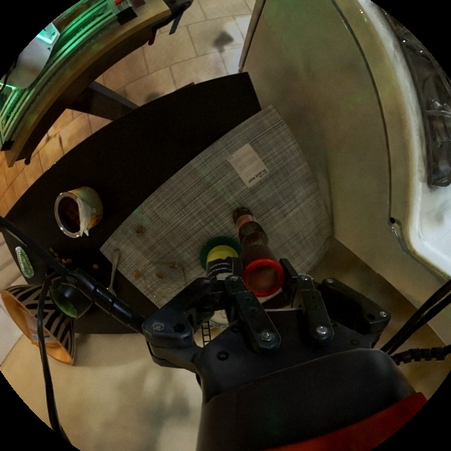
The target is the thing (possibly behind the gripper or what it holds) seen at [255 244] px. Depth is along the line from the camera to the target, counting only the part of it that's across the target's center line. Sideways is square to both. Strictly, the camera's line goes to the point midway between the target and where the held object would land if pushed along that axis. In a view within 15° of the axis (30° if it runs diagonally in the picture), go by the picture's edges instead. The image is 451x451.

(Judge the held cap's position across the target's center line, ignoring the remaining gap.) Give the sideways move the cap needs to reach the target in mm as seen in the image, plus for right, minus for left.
+5 mm
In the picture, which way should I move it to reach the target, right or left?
right
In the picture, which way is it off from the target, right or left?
left
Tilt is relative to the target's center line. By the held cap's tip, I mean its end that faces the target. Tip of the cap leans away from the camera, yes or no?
Yes
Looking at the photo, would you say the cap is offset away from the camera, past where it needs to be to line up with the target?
Yes
